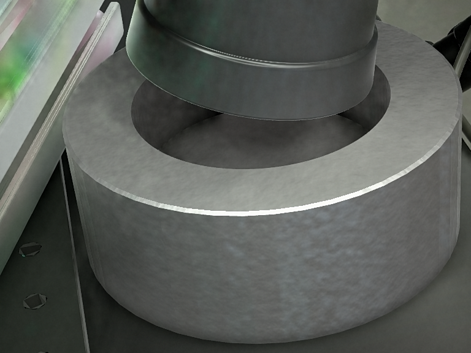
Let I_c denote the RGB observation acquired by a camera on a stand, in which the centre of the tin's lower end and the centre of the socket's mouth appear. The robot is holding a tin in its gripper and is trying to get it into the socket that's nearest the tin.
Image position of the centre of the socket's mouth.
(259, 96)

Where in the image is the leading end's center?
(249, 59)

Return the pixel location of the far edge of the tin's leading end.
(244, 8)

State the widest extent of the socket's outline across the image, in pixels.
260 px

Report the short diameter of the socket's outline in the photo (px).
132 px

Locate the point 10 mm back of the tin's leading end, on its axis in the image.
(255, 29)

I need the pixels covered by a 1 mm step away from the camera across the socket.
1.7

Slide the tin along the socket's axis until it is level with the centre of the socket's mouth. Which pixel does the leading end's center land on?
(252, 85)

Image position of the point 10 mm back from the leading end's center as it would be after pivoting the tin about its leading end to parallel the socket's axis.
(247, 29)

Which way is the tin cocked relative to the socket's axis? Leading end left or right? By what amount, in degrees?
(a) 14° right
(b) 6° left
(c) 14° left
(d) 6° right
c

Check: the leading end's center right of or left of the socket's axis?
Left

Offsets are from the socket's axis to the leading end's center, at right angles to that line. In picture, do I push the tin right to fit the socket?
Yes

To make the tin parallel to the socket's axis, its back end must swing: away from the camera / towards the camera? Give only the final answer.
Towards

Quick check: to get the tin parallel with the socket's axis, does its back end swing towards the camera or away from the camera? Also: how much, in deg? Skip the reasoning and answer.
Towards, 2°

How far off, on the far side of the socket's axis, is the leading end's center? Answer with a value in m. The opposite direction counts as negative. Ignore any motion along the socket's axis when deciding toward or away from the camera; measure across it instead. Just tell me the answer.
0.007

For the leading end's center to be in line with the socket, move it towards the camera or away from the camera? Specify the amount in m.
Towards, 0.007 m

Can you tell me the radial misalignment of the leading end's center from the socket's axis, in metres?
0.007 m
